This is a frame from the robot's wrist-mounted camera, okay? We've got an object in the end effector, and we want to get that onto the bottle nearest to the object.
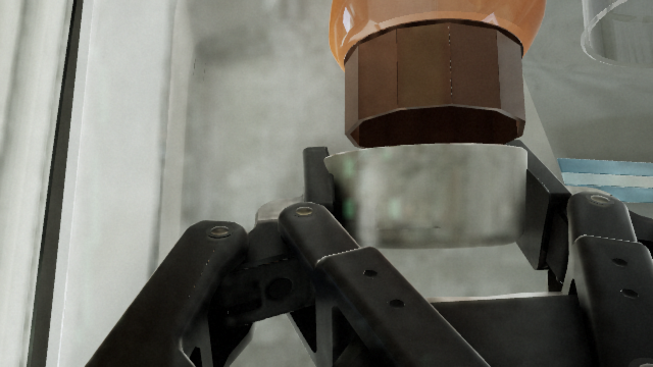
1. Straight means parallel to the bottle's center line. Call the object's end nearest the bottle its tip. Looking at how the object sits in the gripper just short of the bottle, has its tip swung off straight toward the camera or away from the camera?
Its tip has swung 8° toward the camera.
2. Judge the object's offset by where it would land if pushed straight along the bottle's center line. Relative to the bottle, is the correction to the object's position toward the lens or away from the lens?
Toward the lens
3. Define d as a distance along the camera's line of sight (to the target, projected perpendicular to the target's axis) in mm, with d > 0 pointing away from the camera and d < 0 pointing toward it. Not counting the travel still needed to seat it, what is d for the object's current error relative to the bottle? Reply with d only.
2.6
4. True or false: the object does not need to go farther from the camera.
True
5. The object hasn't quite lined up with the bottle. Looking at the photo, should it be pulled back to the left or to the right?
It should be pulled back to the right.
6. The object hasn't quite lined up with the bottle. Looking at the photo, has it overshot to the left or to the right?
It has overshot to the left.
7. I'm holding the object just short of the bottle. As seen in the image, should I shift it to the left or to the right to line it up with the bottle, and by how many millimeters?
To the right, 3.0 mm
